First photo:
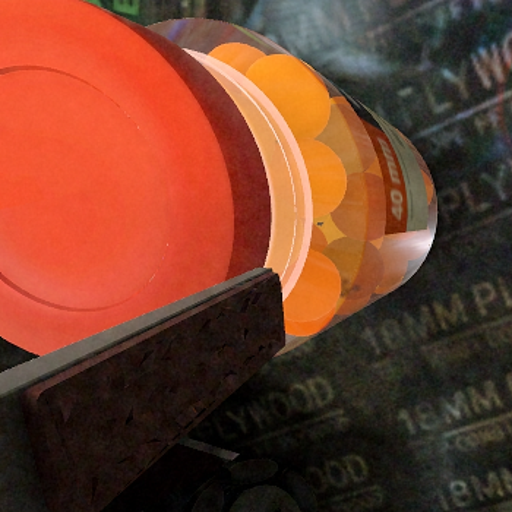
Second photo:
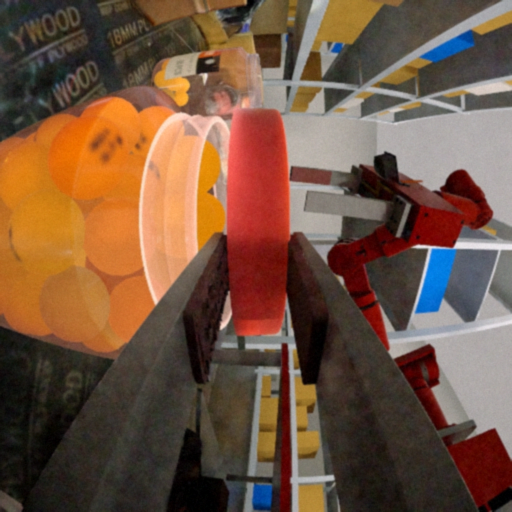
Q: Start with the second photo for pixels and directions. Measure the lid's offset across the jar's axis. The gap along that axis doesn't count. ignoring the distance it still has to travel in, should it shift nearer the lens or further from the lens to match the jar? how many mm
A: further from the lens, 2.2 mm
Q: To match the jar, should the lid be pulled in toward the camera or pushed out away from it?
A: Pushed out
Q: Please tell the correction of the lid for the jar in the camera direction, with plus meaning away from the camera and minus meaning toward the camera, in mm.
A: +2.2 mm
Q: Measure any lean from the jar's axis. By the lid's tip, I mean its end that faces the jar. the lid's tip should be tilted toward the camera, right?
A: no
